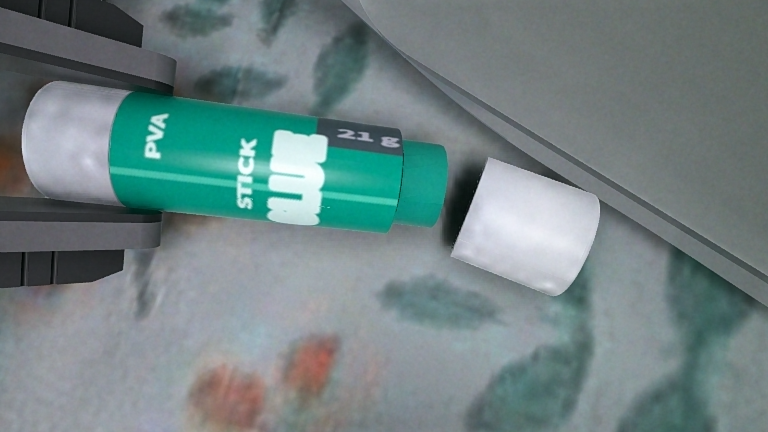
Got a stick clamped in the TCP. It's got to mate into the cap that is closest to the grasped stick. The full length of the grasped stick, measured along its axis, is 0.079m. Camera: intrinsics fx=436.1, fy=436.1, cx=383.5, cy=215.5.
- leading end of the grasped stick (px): (434, 186)
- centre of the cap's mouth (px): (468, 206)
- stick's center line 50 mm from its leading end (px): (209, 159)
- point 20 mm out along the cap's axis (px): (388, 176)
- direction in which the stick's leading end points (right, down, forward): [0.98, 0.11, 0.16]
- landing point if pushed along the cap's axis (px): (471, 200)
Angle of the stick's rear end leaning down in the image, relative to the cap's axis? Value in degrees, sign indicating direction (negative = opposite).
13
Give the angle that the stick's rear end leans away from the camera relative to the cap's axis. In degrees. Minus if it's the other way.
-20
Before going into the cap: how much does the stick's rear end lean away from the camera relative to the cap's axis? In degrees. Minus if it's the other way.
-20
